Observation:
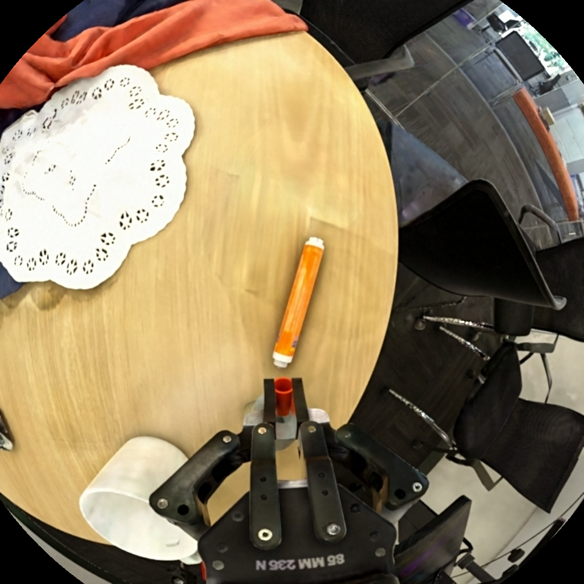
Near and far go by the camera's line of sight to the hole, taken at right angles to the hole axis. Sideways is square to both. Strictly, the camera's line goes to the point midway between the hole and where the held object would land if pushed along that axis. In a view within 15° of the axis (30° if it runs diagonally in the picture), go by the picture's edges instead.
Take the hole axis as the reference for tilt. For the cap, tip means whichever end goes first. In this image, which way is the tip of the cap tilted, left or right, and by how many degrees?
Right, 19 degrees
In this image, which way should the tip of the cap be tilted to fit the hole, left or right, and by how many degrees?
Left, 19 degrees
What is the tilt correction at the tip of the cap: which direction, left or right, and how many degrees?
Left, 19°
